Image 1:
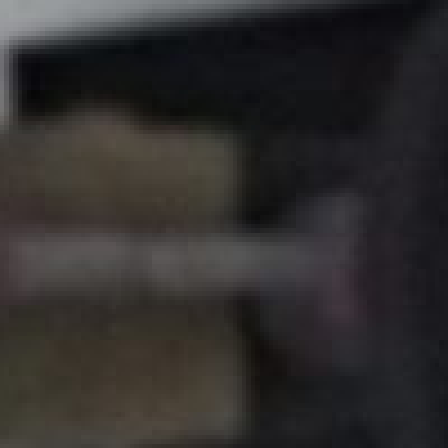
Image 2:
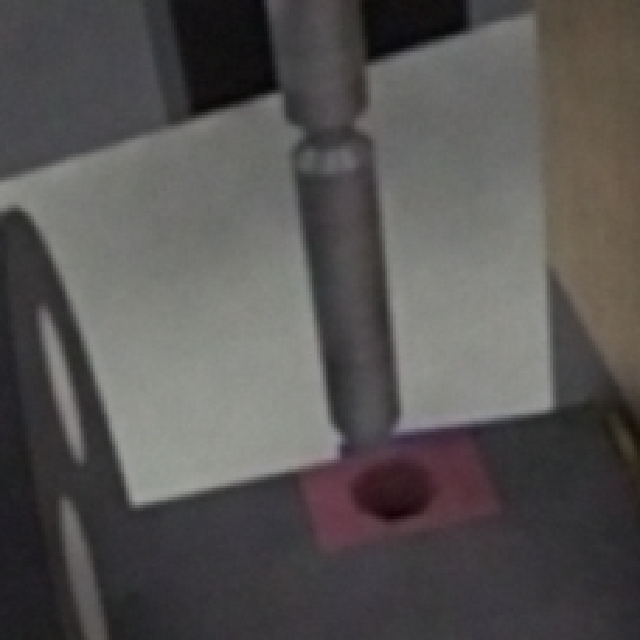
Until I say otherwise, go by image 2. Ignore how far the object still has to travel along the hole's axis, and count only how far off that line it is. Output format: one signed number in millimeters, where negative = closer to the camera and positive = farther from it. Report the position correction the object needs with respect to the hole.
3.2
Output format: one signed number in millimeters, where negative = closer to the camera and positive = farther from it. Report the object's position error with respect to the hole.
-3.2
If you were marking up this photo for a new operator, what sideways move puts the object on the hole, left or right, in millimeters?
Right, 1.7 mm
